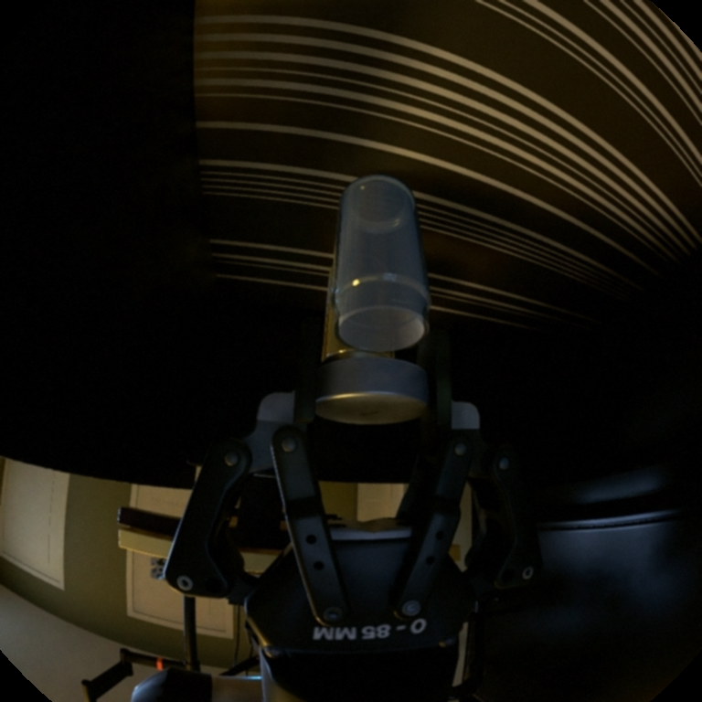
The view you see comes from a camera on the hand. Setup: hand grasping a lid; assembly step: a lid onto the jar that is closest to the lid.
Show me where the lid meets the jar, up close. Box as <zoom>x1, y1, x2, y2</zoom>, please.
<zoom>280, 230, 490, 440</zoom>
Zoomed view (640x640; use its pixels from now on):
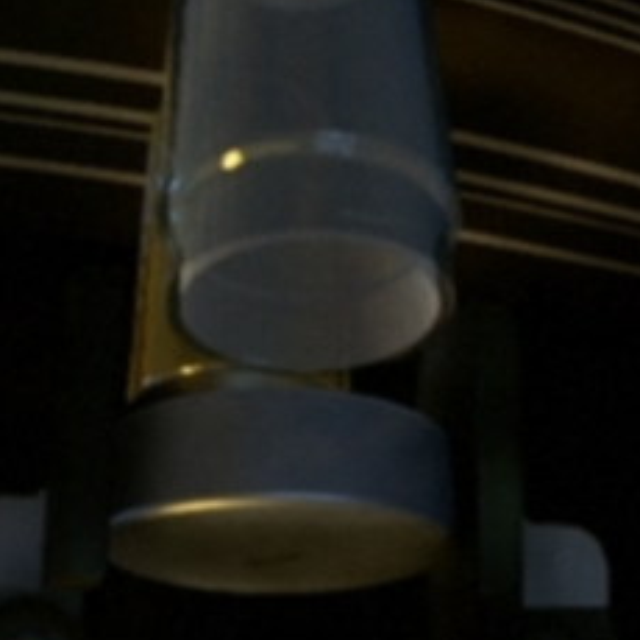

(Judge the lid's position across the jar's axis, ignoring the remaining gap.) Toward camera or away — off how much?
2.5 mm away from the camera.

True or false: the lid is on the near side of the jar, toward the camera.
False

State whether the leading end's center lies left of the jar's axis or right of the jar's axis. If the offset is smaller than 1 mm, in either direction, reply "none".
Left

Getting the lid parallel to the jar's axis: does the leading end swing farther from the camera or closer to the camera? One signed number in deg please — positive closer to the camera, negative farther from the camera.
-1
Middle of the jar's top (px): [308, 241]
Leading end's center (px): [275, 456]
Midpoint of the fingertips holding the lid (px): [285, 299]
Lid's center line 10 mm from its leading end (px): [275, 533]
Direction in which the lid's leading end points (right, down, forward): [0.03, -0.91, 0.42]
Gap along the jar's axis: 30.9 mm
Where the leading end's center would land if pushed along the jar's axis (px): [276, 251]
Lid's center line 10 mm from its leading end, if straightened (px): [274, 532]
